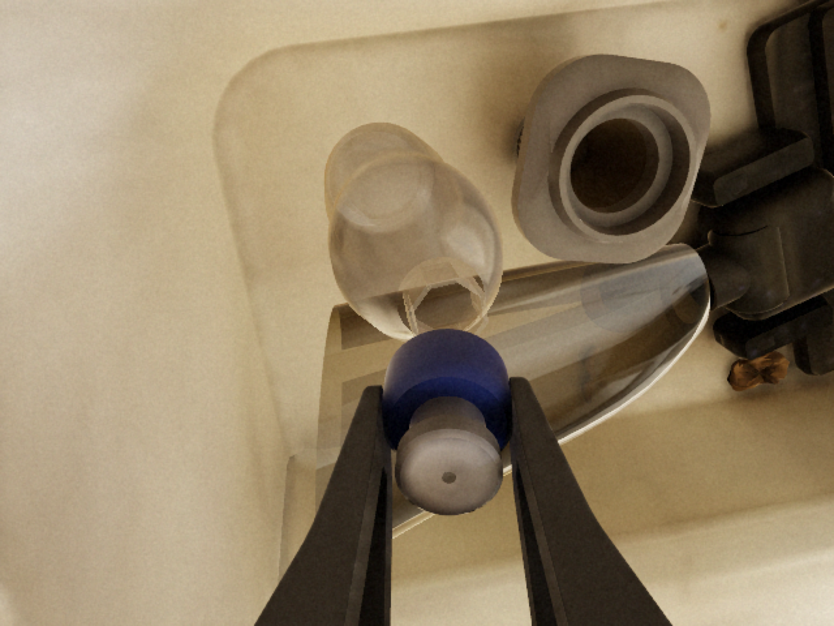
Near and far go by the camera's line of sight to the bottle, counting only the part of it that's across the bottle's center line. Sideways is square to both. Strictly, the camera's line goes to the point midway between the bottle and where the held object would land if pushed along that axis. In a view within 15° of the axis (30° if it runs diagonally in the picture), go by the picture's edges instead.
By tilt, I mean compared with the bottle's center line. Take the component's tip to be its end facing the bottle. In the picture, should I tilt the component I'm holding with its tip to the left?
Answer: Yes
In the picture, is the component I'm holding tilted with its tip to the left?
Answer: No
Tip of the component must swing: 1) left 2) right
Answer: 1
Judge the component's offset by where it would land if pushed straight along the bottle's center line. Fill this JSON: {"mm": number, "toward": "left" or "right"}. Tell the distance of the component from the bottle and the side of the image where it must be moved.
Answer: {"mm": 7.0, "toward": "right"}
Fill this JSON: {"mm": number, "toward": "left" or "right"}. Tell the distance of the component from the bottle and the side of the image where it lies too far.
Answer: {"mm": 7.0, "toward": "left"}
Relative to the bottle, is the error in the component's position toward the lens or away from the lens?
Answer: Away from the lens
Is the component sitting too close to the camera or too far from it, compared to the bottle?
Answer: Too far
